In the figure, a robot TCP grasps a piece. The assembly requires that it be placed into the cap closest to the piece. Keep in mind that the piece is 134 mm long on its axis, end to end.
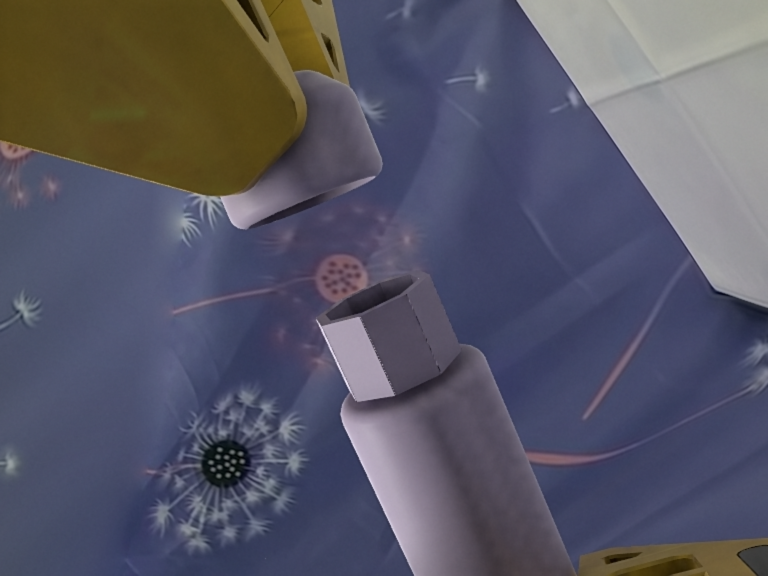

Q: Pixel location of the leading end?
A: [371, 296]

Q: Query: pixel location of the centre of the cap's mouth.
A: [311, 202]

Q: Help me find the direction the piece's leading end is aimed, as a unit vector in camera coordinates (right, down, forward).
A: [-0.40, -0.90, -0.20]

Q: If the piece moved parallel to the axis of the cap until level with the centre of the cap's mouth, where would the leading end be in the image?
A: [329, 194]

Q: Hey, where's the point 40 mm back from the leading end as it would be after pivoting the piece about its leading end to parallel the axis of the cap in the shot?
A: [482, 563]

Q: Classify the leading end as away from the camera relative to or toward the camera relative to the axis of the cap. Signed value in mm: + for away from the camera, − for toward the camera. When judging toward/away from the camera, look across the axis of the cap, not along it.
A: 0

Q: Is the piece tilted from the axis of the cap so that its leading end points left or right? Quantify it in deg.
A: Left, 1.5 degrees

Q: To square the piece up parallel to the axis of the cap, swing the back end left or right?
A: Left

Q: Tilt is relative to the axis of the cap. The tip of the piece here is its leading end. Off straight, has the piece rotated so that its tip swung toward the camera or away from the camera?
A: Toward the camera

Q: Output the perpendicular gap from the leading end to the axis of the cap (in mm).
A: 3 mm
